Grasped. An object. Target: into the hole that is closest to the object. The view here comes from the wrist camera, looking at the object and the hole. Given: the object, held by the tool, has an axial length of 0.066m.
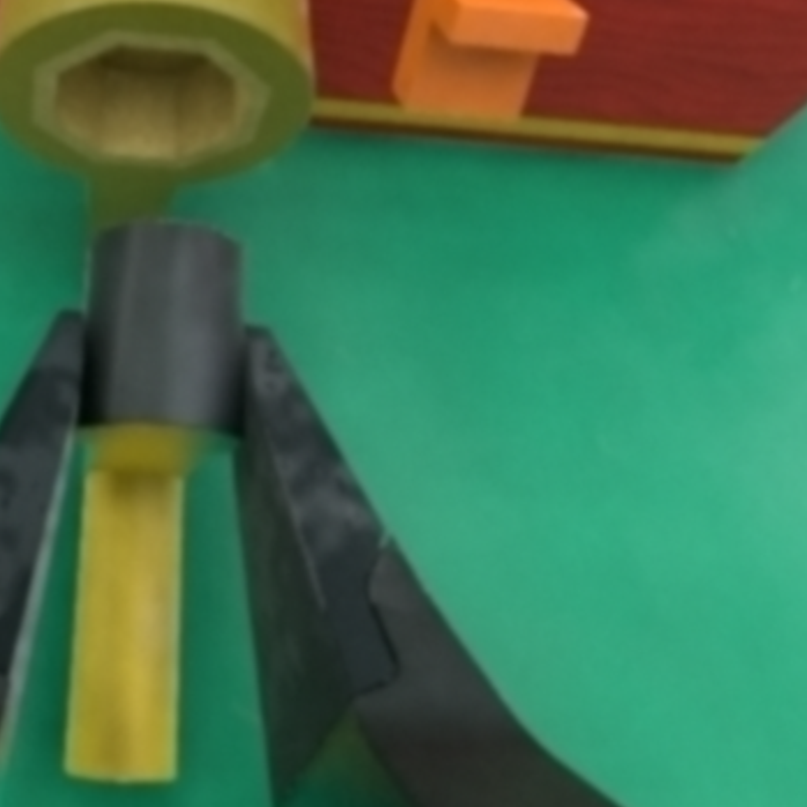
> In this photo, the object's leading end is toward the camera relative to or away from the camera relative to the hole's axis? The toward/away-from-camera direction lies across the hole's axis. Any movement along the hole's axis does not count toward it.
away
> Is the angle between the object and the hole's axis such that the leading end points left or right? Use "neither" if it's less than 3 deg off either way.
neither
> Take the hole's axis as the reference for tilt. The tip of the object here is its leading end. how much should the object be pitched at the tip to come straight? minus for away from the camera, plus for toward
-5.2°
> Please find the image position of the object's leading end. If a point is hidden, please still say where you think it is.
(164, 248)
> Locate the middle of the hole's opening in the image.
(148, 106)
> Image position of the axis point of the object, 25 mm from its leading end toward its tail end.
(157, 425)
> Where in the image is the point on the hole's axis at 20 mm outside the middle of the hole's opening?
(144, 231)
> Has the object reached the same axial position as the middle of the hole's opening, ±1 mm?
no
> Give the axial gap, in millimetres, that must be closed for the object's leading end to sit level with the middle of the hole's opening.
15 mm
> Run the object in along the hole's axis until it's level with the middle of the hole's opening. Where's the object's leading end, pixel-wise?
(166, 159)
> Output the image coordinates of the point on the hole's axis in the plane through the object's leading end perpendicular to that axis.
(145, 200)
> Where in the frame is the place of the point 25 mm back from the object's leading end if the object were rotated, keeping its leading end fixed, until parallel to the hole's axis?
(160, 421)
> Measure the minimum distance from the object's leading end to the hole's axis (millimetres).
15
